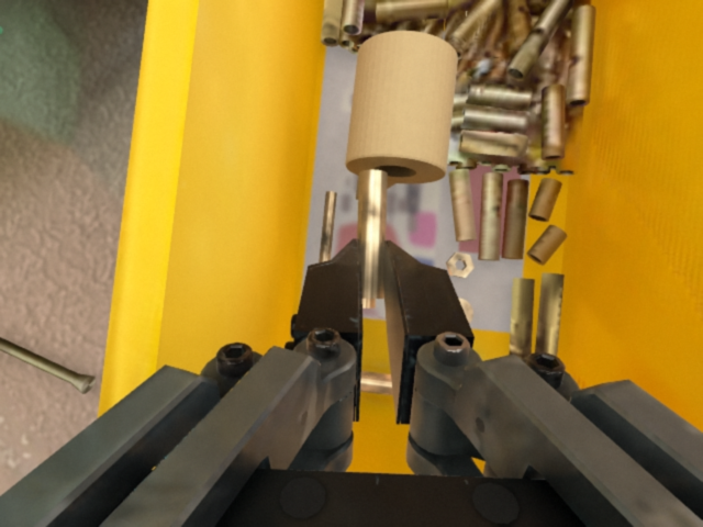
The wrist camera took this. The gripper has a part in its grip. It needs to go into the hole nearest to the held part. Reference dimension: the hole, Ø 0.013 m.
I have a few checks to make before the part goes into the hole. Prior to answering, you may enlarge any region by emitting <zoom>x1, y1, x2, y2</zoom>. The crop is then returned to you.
<zoom>280, 130, 450, 300</zoom>
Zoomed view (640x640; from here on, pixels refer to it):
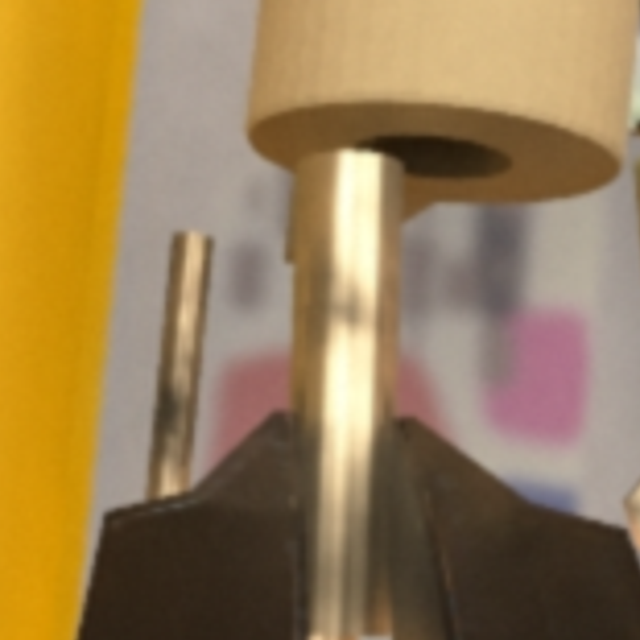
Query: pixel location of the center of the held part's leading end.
(349, 165)
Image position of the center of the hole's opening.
(432, 157)
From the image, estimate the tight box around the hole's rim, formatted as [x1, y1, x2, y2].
[351, 134, 513, 178]
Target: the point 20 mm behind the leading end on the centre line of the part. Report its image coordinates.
(343, 416)
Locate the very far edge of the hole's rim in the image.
(428, 177)
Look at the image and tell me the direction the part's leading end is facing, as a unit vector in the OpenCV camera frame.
[0.03, -1.00, 0.06]
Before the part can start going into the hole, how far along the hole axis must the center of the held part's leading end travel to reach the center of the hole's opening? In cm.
0.24 cm
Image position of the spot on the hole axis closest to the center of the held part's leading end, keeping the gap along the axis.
(428, 186)
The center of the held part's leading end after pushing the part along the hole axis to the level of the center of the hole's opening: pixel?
(353, 135)
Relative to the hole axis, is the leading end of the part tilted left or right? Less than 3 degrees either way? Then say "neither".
Left
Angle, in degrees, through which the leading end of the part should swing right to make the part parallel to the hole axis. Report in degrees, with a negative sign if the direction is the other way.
+5
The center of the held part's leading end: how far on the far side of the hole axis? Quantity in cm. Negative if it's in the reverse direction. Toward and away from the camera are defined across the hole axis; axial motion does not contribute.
-0.45
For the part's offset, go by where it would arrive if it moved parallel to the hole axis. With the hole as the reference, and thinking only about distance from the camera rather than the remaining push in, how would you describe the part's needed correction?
Further from the camera
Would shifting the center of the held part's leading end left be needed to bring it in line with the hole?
No
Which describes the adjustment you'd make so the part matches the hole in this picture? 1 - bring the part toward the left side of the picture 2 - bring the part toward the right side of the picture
2
